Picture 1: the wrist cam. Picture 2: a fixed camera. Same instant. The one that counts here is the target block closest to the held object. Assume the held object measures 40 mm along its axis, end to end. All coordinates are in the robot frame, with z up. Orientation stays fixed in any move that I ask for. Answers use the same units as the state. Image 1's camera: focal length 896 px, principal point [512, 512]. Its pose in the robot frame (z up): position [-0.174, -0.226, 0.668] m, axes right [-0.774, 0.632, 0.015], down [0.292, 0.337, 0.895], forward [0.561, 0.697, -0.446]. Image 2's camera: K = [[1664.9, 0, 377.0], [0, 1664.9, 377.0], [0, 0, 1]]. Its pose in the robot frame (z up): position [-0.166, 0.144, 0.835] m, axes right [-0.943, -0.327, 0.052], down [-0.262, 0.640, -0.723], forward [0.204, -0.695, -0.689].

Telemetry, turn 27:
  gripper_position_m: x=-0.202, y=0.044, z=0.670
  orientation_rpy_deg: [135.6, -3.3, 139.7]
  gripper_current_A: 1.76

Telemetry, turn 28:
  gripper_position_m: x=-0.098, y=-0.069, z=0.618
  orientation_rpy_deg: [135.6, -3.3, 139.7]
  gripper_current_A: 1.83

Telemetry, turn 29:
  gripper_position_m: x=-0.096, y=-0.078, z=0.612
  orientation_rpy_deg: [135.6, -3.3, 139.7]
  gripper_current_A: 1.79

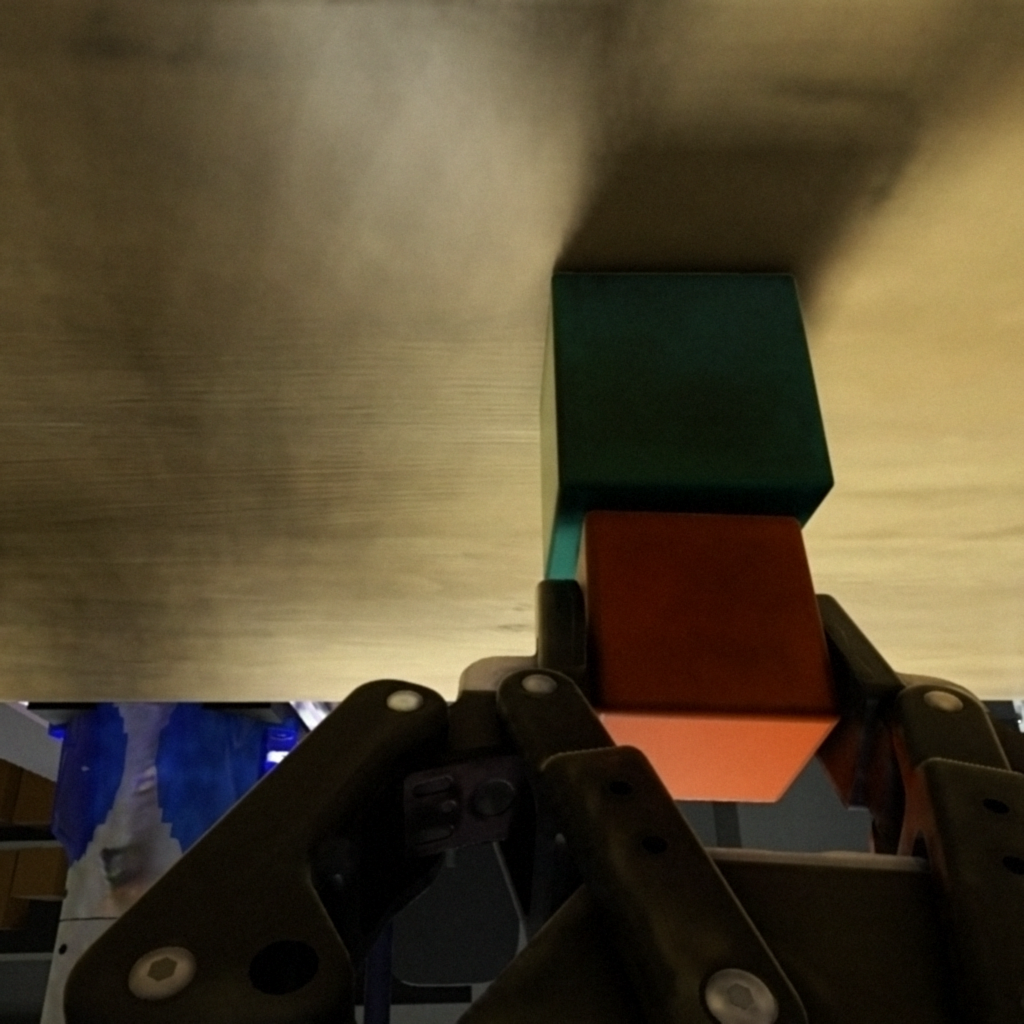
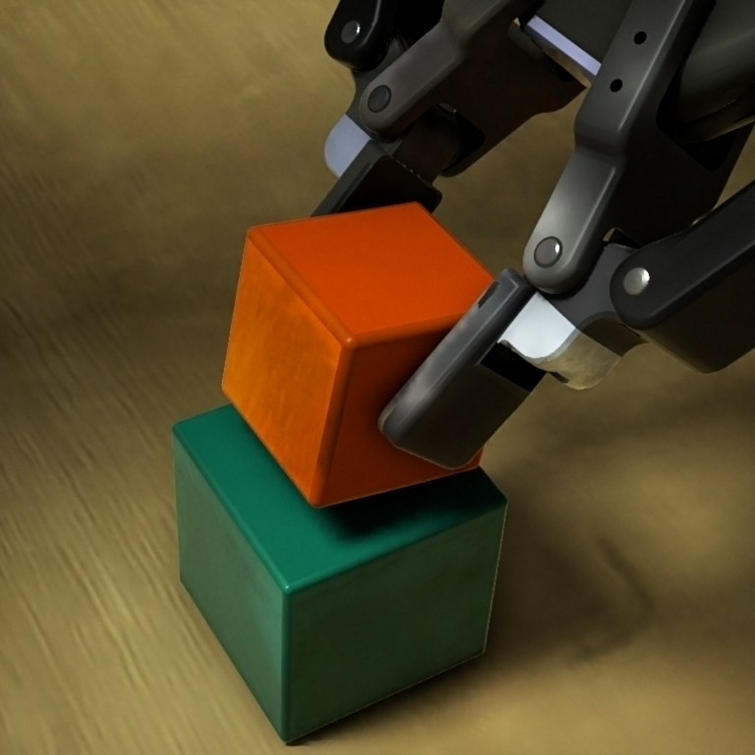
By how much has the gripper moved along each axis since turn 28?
x=0.002, y=-0.009, z=-0.006

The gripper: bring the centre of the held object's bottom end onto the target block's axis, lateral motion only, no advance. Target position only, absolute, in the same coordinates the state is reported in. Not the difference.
x=-0.095, y=-0.075, z=0.612

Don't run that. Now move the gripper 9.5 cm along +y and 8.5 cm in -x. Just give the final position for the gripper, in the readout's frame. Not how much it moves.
x=-0.181, y=0.017, z=0.612
